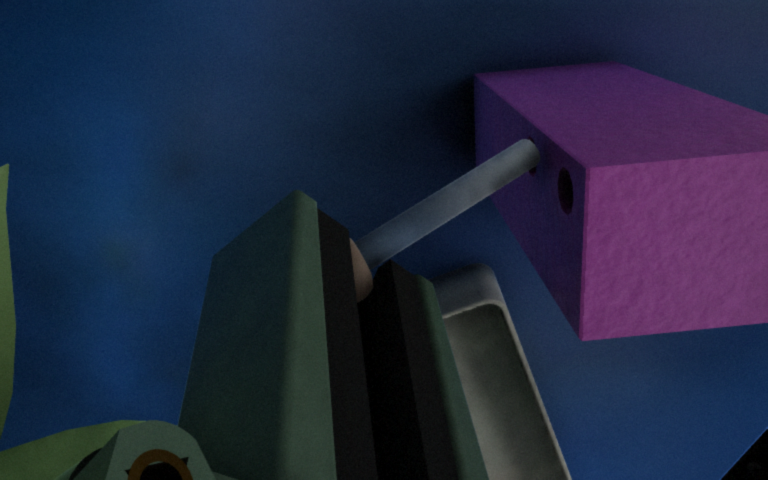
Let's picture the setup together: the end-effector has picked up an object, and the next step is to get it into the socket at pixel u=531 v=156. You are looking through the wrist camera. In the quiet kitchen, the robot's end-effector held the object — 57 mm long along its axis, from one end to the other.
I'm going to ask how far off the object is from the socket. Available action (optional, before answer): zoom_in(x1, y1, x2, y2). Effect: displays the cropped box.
zoom_in(410, 60, 610, 260)
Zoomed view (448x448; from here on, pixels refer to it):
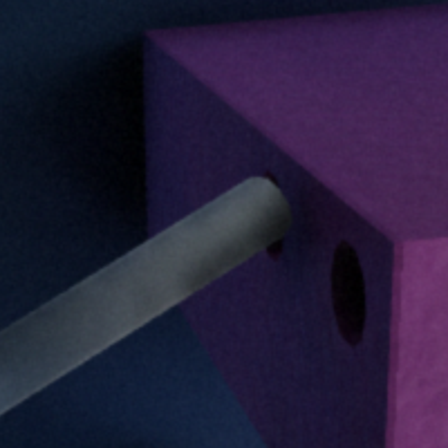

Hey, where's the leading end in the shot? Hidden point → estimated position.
(276, 201)

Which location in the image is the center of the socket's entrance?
(271, 216)

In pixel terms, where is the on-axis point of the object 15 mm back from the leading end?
(137, 284)

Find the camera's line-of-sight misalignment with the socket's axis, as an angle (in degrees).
76

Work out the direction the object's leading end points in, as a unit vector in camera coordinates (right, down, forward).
[0.85, -0.51, 0.17]

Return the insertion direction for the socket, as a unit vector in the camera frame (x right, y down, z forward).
[1.00, -0.10, 0.02]

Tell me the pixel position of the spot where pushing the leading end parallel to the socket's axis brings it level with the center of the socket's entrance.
(296, 199)

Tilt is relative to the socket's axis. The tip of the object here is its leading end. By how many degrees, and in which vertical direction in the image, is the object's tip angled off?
24° up

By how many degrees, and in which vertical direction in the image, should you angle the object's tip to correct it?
24° down

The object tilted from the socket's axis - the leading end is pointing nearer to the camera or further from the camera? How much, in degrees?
12° further

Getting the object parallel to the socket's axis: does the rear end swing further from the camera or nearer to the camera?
further

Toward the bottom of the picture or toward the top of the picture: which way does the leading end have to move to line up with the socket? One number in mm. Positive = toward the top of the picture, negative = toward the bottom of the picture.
-1.3

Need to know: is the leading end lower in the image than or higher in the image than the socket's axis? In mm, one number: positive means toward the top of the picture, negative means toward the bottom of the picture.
+1.3

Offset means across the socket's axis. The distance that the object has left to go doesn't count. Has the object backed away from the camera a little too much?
No

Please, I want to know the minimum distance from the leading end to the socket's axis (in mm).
9.1
